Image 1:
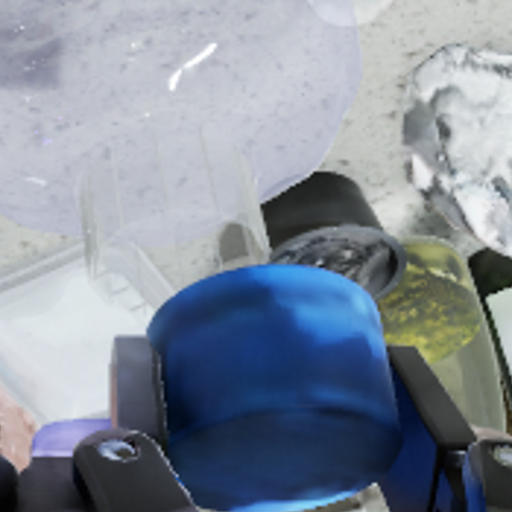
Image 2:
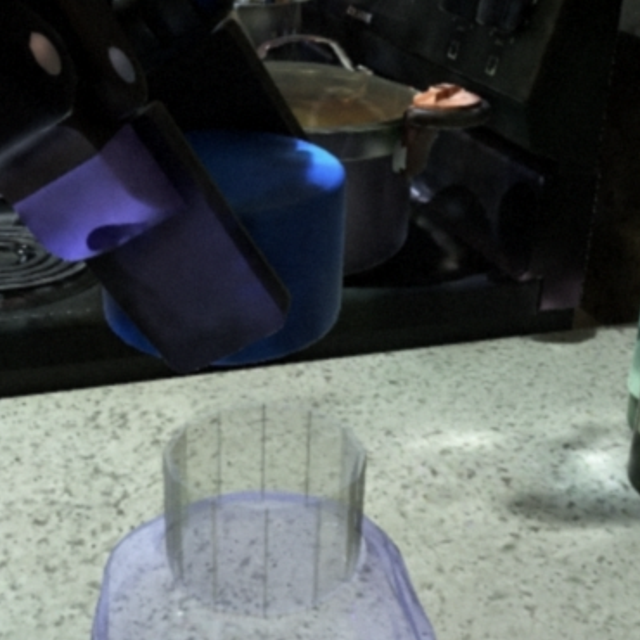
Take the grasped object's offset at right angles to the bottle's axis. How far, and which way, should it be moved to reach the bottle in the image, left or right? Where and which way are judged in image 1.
13 mm left
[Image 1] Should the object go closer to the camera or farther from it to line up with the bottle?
Farther
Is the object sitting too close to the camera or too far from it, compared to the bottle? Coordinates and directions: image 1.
Too close
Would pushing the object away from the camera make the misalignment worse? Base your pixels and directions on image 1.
No
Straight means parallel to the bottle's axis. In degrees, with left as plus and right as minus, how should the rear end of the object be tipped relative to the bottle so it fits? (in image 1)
-4°
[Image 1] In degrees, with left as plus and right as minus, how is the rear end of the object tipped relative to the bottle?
+4°
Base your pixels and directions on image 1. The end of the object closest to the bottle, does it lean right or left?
It leans right.
